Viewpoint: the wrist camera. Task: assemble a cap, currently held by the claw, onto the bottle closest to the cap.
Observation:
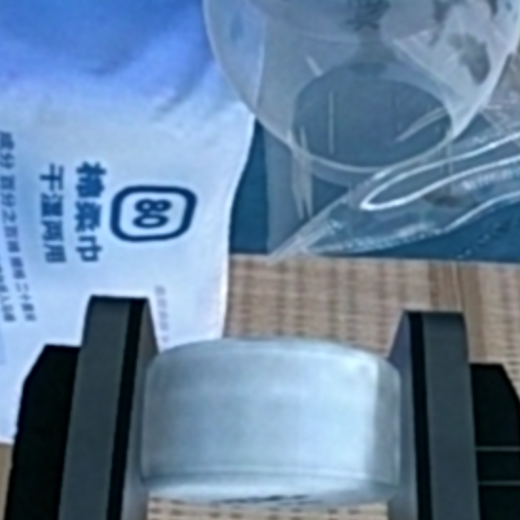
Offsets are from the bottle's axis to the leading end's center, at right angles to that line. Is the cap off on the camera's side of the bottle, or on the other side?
the camera's side
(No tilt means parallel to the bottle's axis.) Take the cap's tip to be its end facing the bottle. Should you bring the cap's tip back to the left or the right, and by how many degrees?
The left, 2.0°
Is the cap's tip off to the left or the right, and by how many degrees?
The right, 2.0°
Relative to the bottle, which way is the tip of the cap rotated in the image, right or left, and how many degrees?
Right, 2.0 degrees
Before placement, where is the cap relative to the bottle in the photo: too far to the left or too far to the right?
It's too far to the left.
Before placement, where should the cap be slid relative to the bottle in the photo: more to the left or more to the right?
It should be slid more to the right.
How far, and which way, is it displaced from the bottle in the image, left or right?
14.0 mm left
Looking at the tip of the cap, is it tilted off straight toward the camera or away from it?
Toward
